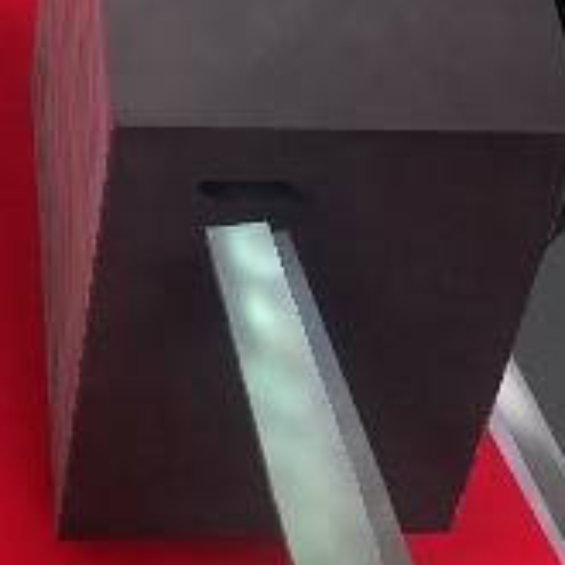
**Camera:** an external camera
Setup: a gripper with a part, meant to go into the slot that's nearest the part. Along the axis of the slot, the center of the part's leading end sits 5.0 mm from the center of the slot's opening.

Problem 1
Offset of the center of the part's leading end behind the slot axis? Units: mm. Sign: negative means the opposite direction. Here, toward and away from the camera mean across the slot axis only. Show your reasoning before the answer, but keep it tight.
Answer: Leading end at (245,230), slot at (258,194)
Gap along the axis ≈ 5.0 mm
Pushed straight in, it lands at (239,183)
Its miss has a component of 13.3 px toward the viewer
Scale that way ≈ 8.03 px/mm
Offset = 13.3 / 8.03 = 1.7 mm
So: -1.7
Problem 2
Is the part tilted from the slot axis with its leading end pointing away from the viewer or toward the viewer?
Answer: toward
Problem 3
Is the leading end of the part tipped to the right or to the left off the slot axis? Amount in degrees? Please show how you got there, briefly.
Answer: Leading end at (245,230)
30 mm back along its center line: (348,554)
If it were straight, that would be at (287,548)
The difference has a component of 59.1 px to the right
At about 13.86 px/mm, that's 59.1 / 13.86 = 4.3 mm
Its tail end leans asin(4.3 / 30) = 8° that way, so its leading end points to the left
So: 8 degrees left
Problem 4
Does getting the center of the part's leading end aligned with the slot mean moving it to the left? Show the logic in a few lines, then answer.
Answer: Leading end at (245,230), slot at (258,194)
Gap along the axis ≈ 5.0 mm
Pushed straight in, it lands at (239,183)
Its miss has a component of 18.2 px to the left
Scale that way ≈ 12.23 px/mm
Offset = 18.2 / 12.23 = 1.5 mm
So: no
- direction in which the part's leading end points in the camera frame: [-0.28, -0.75, 0.60]
